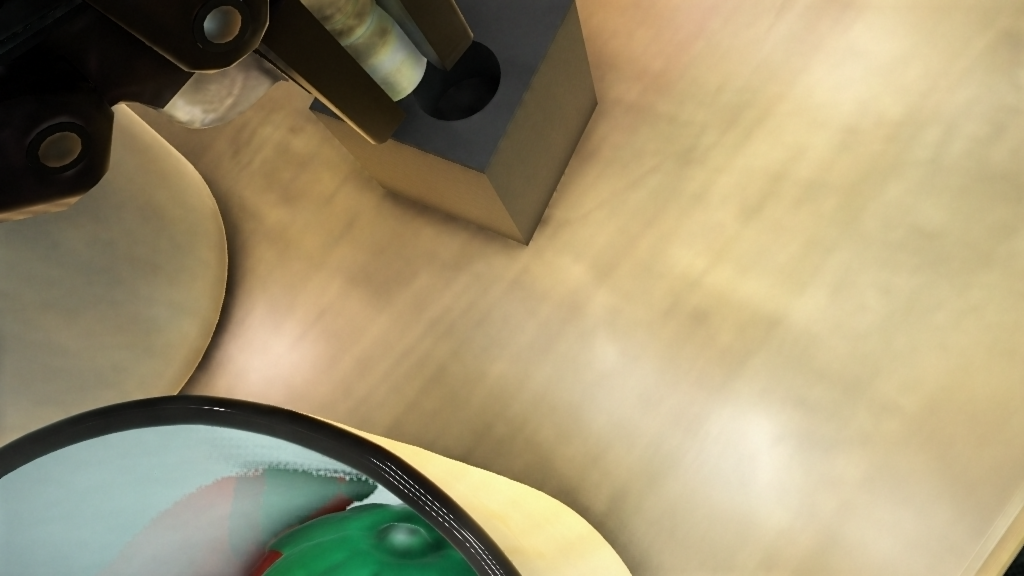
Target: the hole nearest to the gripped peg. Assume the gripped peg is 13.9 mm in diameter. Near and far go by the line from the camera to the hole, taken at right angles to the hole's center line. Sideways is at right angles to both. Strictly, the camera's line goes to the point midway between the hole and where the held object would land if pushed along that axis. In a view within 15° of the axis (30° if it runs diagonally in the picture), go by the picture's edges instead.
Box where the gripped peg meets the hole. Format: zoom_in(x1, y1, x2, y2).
zoom_in(270, 0, 570, 300)
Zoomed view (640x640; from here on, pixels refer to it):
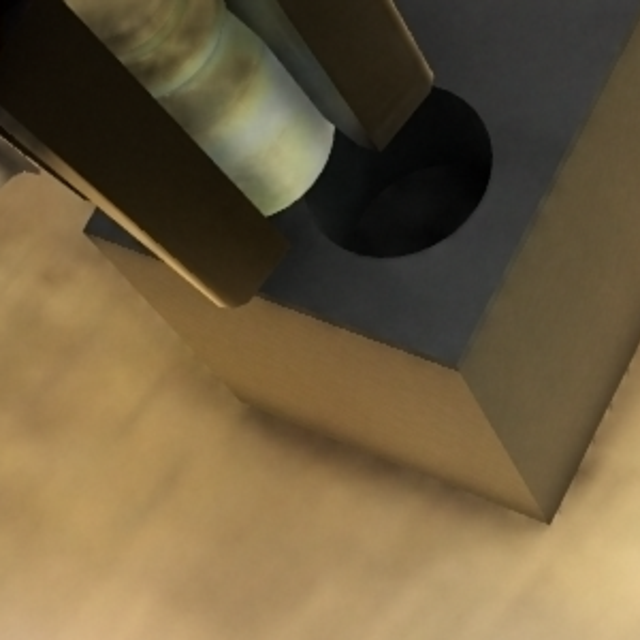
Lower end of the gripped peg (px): (258, 145)
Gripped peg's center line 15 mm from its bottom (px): (156, 32)
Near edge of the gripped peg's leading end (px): (295, 209)
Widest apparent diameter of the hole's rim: 196 px
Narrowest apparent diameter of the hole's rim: 164 px
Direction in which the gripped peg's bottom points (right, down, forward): [0.32, 0.25, 0.92]
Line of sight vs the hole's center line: 35.9°
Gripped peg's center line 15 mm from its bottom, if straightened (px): (178, 23)
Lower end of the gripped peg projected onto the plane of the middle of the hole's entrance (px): (302, 212)
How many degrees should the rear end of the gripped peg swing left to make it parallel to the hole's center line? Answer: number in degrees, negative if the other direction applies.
-6.1
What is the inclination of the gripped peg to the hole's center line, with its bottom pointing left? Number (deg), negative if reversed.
-6.1
